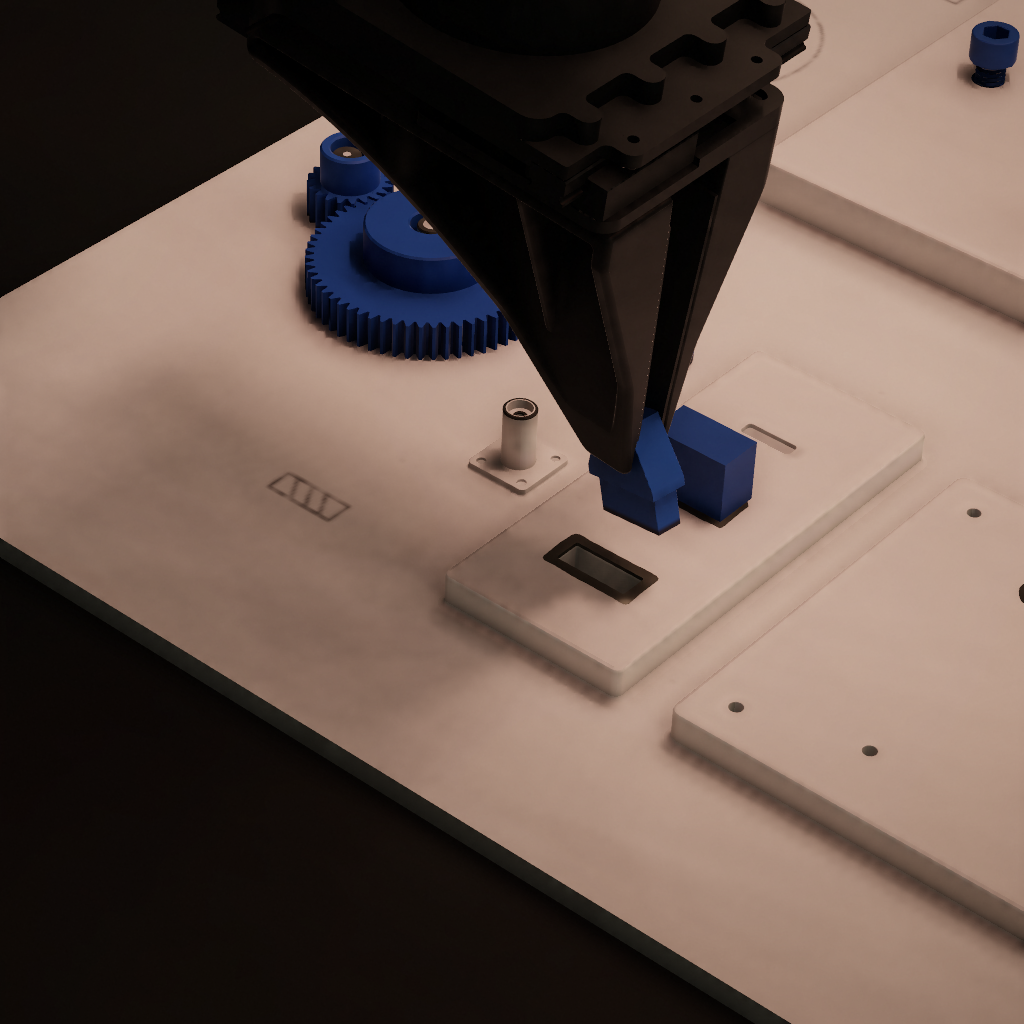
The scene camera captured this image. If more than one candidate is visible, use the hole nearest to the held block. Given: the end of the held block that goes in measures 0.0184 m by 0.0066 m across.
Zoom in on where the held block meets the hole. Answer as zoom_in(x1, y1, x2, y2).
zoom_in(510, 360, 780, 630)
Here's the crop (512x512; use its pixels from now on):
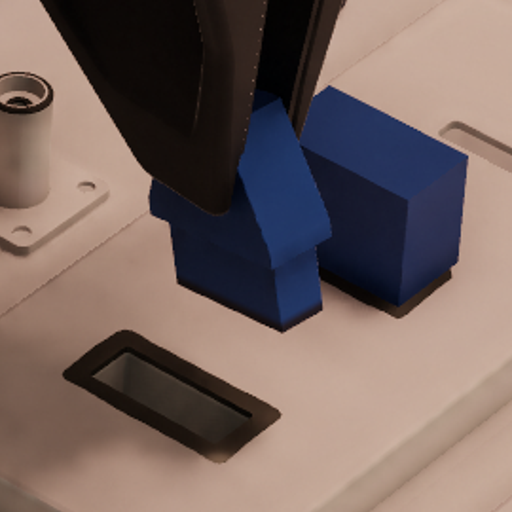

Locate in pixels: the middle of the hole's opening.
[170, 394]

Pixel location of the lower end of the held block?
[249, 296]

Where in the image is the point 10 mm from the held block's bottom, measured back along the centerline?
[239, 222]

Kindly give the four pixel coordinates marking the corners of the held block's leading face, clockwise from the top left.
[176, 284], [218, 260], [323, 309], [282, 333]

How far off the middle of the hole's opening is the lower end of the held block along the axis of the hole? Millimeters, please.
15.3 mm

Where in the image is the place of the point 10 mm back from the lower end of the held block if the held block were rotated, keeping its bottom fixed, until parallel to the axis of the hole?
[254, 228]

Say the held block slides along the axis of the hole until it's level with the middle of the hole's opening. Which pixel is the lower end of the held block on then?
[242, 398]

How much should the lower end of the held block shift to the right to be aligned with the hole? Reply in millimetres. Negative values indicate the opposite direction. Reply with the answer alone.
-8.5

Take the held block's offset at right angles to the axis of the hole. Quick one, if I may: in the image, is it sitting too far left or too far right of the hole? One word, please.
right

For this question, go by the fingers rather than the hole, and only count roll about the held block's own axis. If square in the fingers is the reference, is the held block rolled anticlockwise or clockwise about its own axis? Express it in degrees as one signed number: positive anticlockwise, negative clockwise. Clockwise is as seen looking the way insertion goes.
-9

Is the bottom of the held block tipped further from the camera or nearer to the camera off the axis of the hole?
Nearer

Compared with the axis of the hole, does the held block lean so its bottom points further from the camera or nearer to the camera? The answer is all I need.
Nearer

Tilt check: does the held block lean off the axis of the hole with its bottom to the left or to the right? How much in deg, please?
10° right

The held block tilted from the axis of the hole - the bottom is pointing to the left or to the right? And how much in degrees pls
10° right

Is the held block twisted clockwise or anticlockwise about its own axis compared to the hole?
Clockwise

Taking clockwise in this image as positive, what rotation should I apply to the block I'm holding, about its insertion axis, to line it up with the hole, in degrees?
-9°
